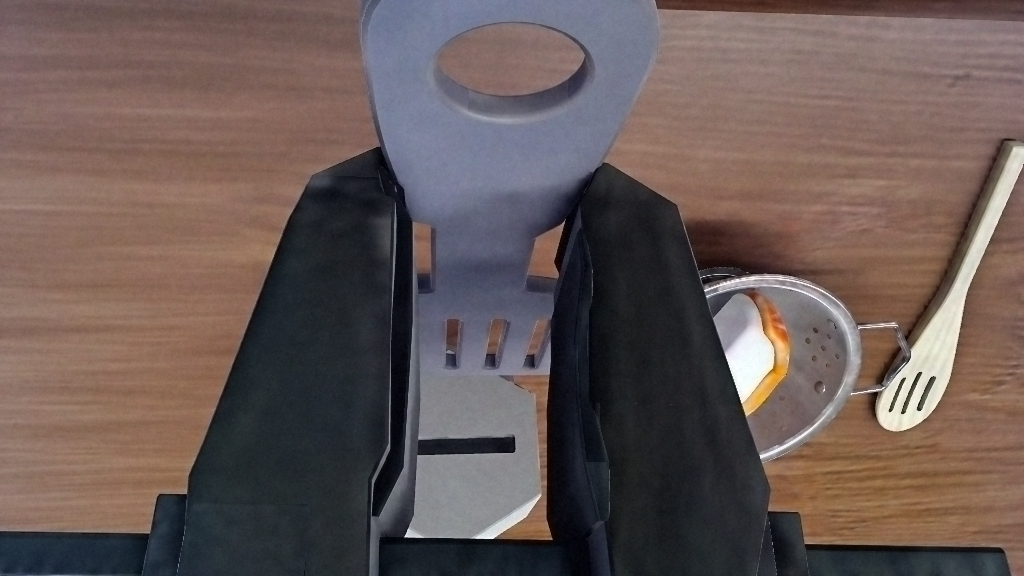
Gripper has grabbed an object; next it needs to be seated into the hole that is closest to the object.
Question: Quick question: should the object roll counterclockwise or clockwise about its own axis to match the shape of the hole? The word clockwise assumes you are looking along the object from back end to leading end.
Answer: counterclockwise
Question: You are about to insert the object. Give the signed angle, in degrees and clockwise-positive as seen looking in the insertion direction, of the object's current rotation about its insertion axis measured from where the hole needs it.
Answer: +2°
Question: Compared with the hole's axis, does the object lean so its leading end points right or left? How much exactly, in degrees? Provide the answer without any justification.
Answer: 1 degree right
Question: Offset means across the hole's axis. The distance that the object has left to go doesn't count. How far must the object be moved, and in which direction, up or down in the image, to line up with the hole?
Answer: 14.3 mm up
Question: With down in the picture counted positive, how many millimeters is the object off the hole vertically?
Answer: 14.3 mm
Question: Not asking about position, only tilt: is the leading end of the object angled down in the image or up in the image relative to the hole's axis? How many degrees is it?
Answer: 2 degrees up
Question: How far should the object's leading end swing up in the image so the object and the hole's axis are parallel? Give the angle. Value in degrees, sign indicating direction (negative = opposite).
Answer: -2
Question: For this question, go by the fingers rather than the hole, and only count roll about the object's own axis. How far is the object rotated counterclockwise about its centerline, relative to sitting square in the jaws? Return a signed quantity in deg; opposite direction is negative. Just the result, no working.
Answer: 1
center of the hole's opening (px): [450, 444]
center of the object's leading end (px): [469, 369]
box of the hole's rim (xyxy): [383, 433, 515, 456]
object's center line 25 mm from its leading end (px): [475, 322]
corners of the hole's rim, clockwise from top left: [384, 436], [514, 433], [515, 452], [383, 456]
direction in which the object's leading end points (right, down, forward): [-0.08, 0.39, 0.92]
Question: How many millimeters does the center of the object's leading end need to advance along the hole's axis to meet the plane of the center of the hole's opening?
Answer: Hard to tell when looking along the axis: roughly 113 to 140 mm. A look from the side would settle it.
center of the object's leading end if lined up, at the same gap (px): [465, 298]
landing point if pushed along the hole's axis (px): [451, 489]
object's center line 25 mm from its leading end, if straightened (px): [476, 317]
